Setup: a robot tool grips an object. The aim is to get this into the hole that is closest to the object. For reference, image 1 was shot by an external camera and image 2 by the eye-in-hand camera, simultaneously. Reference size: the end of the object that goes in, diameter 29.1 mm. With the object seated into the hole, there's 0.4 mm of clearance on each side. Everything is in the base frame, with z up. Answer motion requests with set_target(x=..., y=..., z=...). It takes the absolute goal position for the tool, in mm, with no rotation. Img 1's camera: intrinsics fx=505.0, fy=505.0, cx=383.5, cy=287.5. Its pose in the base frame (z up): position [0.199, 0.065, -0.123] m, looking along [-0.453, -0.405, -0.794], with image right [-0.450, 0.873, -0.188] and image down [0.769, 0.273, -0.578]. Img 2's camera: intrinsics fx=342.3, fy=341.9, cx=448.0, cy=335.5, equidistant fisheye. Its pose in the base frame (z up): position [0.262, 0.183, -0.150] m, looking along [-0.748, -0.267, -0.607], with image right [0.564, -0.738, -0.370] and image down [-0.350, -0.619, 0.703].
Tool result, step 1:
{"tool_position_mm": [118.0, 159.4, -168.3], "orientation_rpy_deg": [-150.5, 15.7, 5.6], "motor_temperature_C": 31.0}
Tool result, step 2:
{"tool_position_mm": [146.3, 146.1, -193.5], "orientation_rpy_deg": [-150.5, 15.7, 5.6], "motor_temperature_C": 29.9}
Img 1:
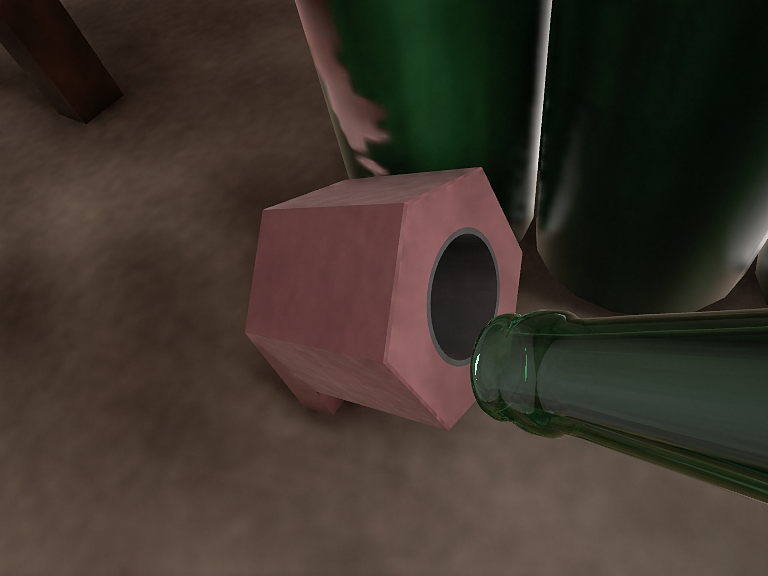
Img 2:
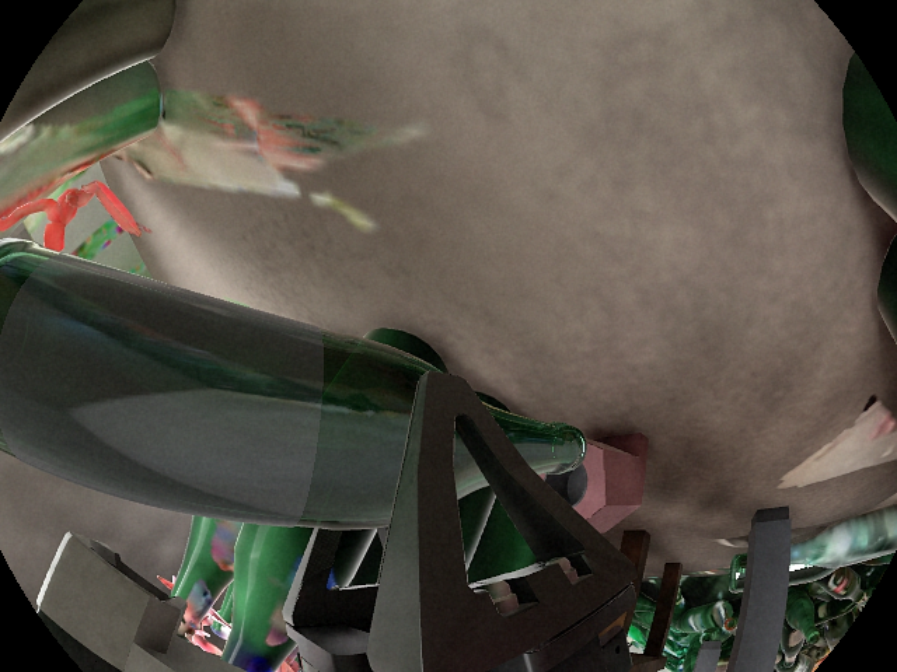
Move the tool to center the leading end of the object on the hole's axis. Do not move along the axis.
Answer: set_target(x=140.7, y=139.6, z=-174.6)
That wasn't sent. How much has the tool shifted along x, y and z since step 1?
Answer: [28.3, -13.3, -25.2]
